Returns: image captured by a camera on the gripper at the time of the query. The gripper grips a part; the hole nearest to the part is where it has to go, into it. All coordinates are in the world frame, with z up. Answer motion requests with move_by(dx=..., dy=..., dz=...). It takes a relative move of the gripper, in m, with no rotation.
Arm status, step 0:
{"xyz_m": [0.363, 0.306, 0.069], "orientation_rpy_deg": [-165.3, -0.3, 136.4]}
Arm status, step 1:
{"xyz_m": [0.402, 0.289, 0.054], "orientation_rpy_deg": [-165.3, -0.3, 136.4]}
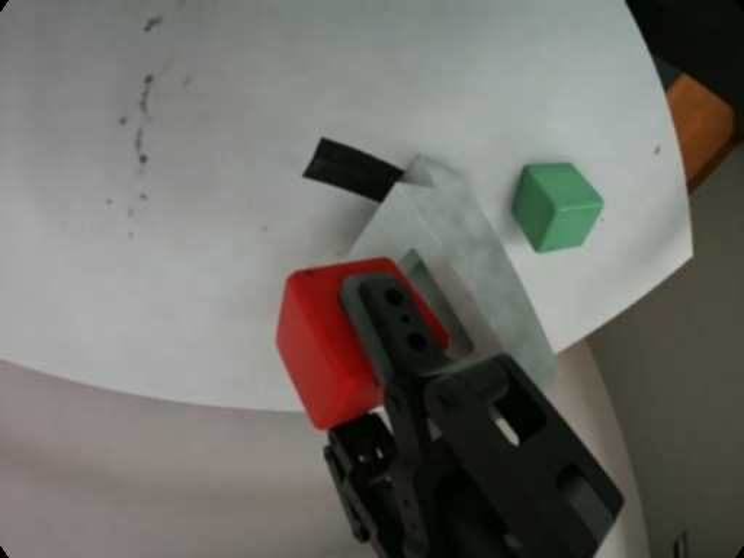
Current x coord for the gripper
0.402
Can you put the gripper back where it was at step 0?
move_by(dx=-0.039, dy=0.017, dz=0.015)
